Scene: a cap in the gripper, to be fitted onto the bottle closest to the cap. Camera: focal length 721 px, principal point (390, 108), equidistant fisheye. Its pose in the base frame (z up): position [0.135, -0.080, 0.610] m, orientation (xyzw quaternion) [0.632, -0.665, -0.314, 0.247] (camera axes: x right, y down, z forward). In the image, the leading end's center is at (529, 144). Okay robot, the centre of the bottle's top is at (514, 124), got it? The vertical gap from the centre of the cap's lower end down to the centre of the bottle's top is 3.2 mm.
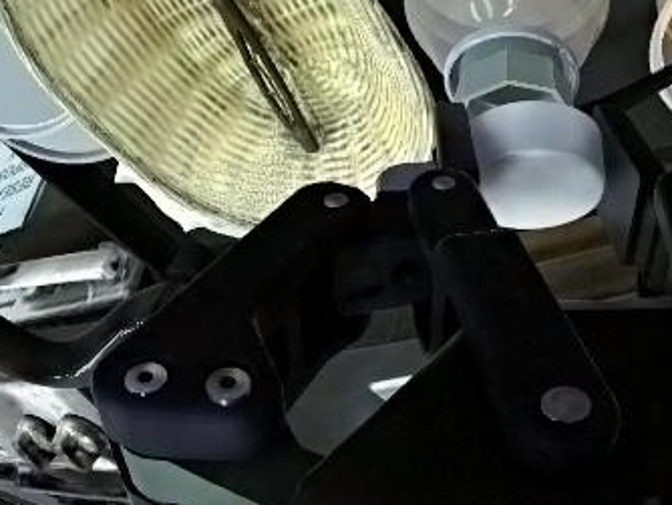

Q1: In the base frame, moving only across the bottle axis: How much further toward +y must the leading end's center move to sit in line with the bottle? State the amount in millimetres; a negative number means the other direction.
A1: 3.7
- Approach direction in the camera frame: [0.07, -0.73, 0.68]
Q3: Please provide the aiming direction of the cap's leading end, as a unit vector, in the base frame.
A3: [0.10, -0.01, -0.99]
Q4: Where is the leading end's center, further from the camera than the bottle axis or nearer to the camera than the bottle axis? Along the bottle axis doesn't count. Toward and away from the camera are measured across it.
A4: Further
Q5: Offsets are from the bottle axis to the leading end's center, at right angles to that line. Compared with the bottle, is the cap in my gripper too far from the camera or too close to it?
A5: It's too far from the camera.
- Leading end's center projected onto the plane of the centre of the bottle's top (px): (529, 134)
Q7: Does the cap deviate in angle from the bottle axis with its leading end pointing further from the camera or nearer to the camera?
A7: Nearer
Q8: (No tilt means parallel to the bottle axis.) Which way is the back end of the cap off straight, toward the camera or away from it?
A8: Away from the camera, by 5.7°.
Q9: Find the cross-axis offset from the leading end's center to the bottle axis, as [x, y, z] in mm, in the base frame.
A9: [3.7, 3.7, 0.0]
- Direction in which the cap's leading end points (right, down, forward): [0.07, -0.79, 0.60]
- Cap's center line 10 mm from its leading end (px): (531, 181)
